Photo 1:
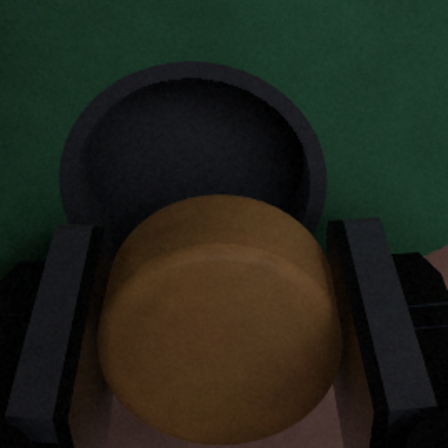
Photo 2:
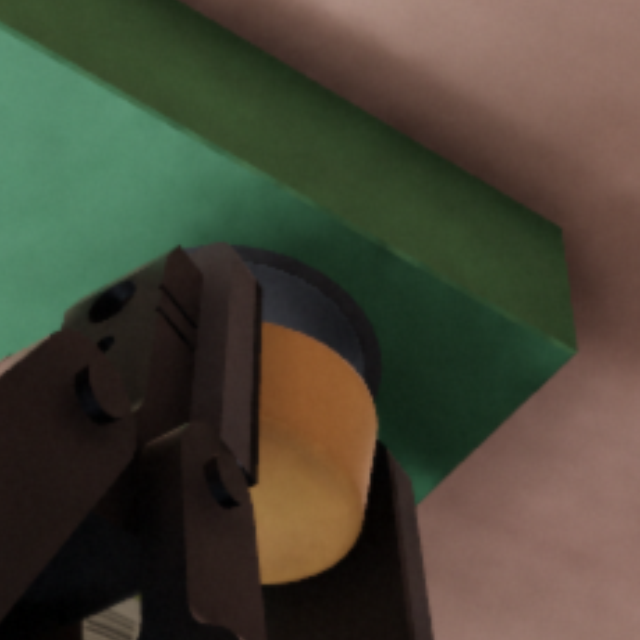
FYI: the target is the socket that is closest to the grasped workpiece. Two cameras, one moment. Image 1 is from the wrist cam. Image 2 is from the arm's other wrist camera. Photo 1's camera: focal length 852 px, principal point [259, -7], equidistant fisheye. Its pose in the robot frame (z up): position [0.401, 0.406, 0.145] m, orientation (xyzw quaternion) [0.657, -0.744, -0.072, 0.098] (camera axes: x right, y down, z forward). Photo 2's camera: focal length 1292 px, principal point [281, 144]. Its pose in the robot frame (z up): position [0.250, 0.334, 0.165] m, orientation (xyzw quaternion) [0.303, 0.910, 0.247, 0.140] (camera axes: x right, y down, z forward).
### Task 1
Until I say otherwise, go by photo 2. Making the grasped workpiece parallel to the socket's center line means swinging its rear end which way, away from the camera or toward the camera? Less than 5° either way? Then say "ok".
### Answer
ok

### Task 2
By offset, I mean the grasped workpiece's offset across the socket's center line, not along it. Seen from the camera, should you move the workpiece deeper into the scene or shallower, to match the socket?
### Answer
Deeper

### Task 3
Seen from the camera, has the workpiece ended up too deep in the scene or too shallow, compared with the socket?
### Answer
Too shallow

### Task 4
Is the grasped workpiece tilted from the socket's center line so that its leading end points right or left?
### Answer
Right

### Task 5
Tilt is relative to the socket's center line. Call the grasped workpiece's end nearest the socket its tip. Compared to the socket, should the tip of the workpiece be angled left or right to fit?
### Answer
Left.

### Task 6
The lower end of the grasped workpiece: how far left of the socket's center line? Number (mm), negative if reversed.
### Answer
-3.7

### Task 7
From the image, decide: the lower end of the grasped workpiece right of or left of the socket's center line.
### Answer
Right

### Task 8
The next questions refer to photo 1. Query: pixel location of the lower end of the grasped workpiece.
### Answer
[220, 292]

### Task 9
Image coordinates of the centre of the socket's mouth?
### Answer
[192, 188]

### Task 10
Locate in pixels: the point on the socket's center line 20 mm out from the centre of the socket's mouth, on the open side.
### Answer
[189, 256]

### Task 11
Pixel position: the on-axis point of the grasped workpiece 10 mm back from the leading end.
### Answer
[220, 329]

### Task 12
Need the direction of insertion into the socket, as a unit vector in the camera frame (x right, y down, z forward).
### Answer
[-0.05, -0.24, 0.97]

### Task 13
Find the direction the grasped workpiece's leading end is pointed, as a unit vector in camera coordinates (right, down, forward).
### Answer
[-0.04, -0.16, 0.99]

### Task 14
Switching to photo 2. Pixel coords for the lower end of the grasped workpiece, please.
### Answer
[257, 404]

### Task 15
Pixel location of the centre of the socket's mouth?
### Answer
[236, 360]

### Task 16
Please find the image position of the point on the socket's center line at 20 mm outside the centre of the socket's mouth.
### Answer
[216, 466]

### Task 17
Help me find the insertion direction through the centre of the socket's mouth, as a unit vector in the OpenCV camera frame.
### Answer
[0.10, -0.53, 0.84]

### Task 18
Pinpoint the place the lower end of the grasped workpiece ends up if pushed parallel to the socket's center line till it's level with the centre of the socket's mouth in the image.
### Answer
[271, 321]

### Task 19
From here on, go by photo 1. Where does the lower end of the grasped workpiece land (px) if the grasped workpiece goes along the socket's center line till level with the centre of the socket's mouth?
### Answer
[219, 234]
